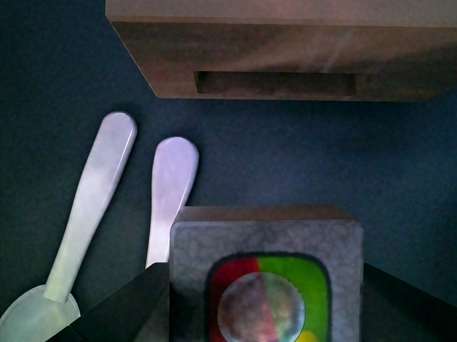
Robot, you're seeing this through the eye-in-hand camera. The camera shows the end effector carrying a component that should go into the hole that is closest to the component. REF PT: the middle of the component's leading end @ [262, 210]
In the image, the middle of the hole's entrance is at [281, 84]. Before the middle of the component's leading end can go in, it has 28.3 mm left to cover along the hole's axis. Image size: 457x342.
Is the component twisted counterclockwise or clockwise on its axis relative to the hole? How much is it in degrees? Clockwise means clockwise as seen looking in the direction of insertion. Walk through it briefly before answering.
Across its leading end, its midline runs from [174, 211] to [349, 209]
Matched to the hole, that would run from [175, 210] to [349, 210]
So it's rolled about 1° clockwise
Final answer: clockwise, 1 degree
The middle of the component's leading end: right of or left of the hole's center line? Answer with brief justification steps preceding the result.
Leading end at [262, 210], hole at [281, 84]
Gap along the axis ≈ 28.3 mm
Pushed straight in, it lands at [263, 76]
Its miss has a component of 17.8 px left
Scale that way ≈ 4.59 px/mm
Offset = 17.8 / 4.59 = 3.9 mm
Final answer: left
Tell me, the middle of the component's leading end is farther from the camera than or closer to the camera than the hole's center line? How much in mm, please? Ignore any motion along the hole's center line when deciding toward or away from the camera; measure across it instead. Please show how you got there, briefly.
Leading end at [262, 210], hole at [281, 84]
Gap along the axis ≈ 28.3 mm
Pushed straight in, it lands at [263, 76]
Its miss has a component of 8.1 px closer to the camera
Scale that way ≈ 1.04 px/mm
Offset = 8.1 / 1.04 = 7.8 mm
Final answer: closer, 7.8 mm
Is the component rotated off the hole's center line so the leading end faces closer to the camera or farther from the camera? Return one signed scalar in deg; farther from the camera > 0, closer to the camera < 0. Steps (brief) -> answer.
Leading end at [262, 210]
20 mm back along its center line: [262, 304]
If it were straight, that would be at [261, 307]
The difference has a component of 2.5 px farther from the camera
At about 1.0 px/mm, that's 2.5 / 1.0 = 2.5 mm
Its tail end leans asin(2.5 / 20) = 7° that way, so its leading end points closer to the camera
Final answer: -7
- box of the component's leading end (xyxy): [170, 203, 364, 219]
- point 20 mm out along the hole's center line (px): [280, 173]
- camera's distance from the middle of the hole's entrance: 11.8 cm
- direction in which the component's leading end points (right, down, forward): [0.00, -1.00, -0.07]
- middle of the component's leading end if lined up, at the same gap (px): [280, 209]
